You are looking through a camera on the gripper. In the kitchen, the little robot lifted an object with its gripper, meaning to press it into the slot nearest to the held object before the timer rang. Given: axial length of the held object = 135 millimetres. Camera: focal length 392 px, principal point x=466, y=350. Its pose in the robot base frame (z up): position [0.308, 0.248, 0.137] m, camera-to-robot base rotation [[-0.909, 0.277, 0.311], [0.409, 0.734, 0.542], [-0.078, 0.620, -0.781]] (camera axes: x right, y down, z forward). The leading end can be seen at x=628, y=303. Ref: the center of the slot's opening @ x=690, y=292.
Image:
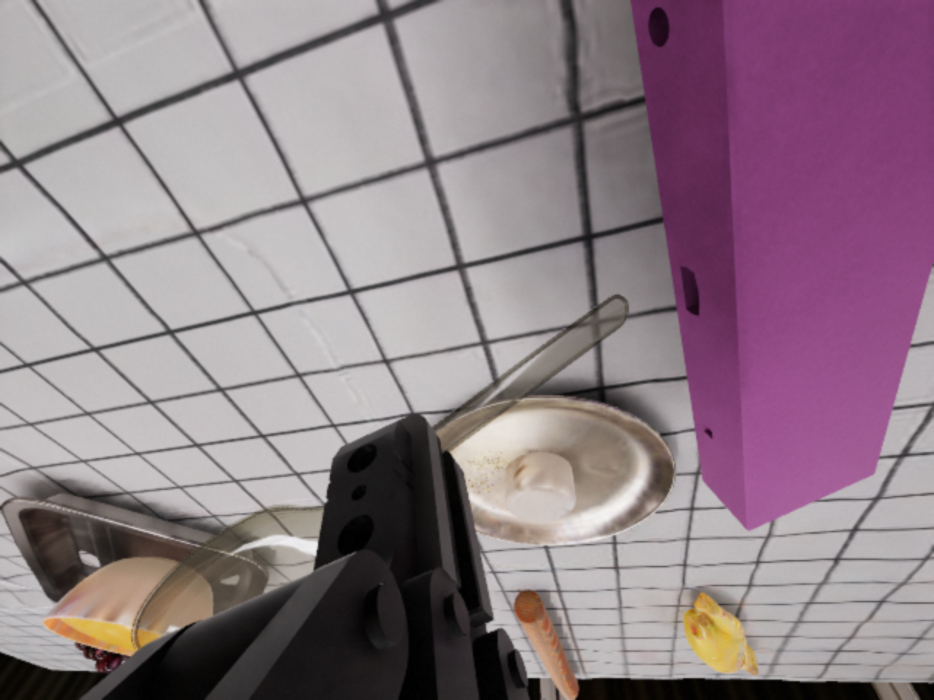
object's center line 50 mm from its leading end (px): x=474, y=414
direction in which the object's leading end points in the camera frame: [0.81, -0.56, 0.14]
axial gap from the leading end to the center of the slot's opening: 15.1 mm
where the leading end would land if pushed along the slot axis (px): x=681, y=276
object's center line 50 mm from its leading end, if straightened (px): x=459, y=387
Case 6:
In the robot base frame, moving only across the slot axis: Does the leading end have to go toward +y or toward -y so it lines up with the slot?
+y
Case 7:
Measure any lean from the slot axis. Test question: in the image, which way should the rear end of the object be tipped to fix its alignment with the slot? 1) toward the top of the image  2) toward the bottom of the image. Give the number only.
1
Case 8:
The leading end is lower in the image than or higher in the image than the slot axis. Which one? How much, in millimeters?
higher, 4.7 mm
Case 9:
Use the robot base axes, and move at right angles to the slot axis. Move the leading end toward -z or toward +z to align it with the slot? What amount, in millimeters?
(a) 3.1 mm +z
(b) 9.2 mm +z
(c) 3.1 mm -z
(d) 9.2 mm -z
a
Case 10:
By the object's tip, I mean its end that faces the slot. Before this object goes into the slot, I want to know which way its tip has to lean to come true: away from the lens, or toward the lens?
Toward the lens
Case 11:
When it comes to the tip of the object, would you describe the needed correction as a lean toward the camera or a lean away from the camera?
Toward
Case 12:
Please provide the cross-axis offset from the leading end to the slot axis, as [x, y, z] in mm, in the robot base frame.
[-1.0, 3.5, 3.1]
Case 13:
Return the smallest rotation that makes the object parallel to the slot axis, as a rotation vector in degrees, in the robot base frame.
[0, 14, 0]
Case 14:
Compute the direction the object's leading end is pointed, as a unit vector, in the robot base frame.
[-0.85, -0.01, -0.52]
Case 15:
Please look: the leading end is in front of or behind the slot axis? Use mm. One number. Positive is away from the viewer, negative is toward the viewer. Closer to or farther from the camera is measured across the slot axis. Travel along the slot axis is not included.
0.3
